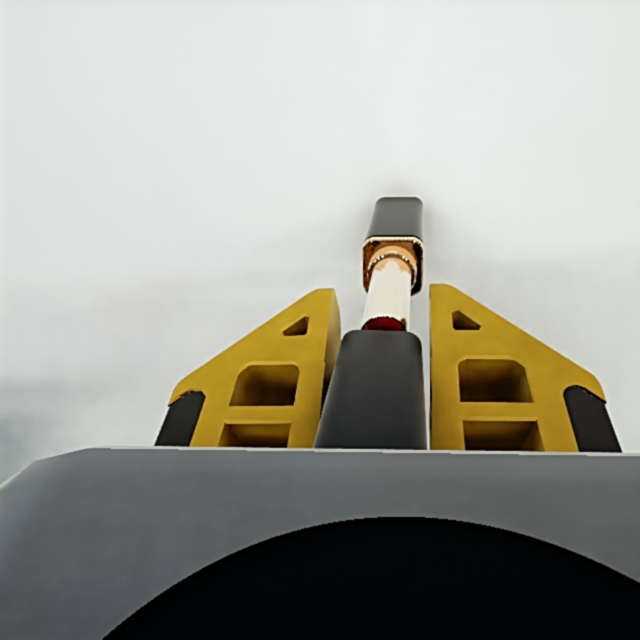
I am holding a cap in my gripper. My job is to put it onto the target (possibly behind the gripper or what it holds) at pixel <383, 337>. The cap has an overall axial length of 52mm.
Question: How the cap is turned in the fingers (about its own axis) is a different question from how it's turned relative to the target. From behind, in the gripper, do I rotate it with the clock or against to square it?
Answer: against
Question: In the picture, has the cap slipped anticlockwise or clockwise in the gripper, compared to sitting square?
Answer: clockwise
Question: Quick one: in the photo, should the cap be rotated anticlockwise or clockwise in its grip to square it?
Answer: It should be rotated anticlockwise in its grip.
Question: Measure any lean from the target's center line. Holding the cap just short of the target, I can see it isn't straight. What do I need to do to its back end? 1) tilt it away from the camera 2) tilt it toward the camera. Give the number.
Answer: 1
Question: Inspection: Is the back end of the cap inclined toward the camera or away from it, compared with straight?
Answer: The back end is inclined 3.9° toward the camera.
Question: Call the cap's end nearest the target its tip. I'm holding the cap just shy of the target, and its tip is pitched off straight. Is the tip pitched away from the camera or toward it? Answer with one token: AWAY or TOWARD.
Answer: AWAY
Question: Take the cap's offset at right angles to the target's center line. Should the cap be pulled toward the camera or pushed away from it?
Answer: pulled
